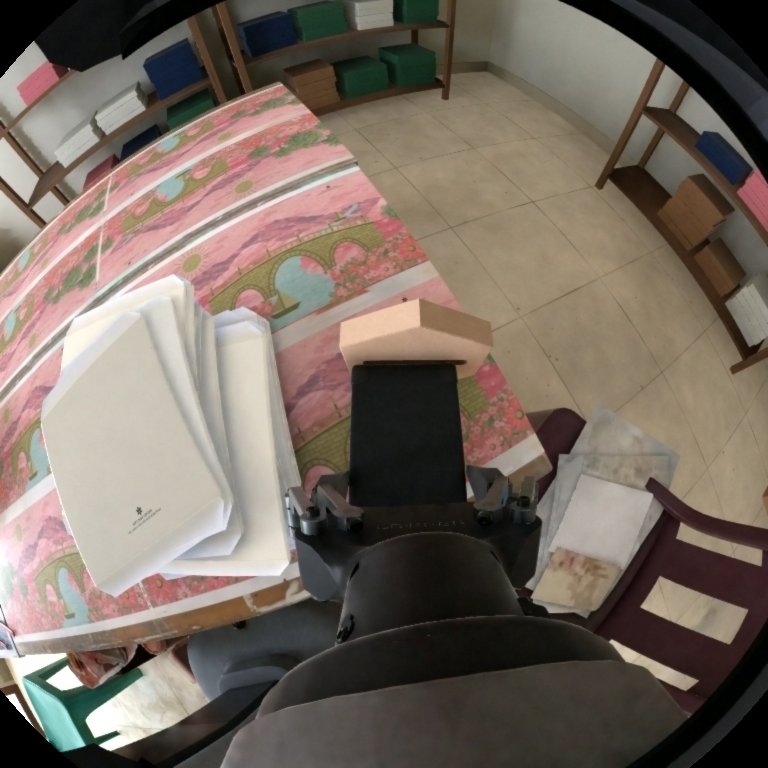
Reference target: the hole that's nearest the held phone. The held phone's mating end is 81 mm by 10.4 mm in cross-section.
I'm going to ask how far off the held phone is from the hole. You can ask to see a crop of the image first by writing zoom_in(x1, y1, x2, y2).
zoom_in(290, 300, 490, 500)
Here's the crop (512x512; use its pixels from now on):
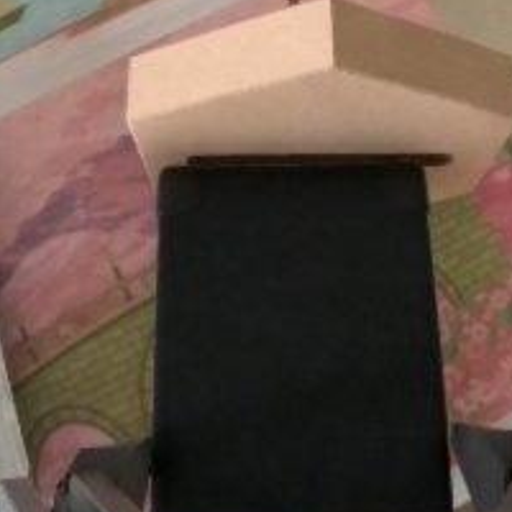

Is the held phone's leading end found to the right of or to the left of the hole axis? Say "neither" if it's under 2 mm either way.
left

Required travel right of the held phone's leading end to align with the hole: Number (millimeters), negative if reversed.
9.0

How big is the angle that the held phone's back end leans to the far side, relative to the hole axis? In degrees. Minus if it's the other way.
-9

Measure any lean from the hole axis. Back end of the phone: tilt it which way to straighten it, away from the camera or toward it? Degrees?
Away from the camera, 9°

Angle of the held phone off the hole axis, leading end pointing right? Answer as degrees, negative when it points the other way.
-1

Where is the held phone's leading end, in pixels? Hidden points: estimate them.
(291, 165)

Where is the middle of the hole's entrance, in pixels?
(320, 160)

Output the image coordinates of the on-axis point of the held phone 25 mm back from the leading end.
(294, 240)

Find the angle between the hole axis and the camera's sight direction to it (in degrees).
69 degrees

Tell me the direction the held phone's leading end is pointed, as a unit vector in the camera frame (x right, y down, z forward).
[-0.01, -0.89, 0.45]

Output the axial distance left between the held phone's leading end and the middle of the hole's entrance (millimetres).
1.7 mm

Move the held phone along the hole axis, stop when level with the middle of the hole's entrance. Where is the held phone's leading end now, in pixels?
(291, 160)

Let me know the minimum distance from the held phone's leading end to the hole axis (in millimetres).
9.0 mm
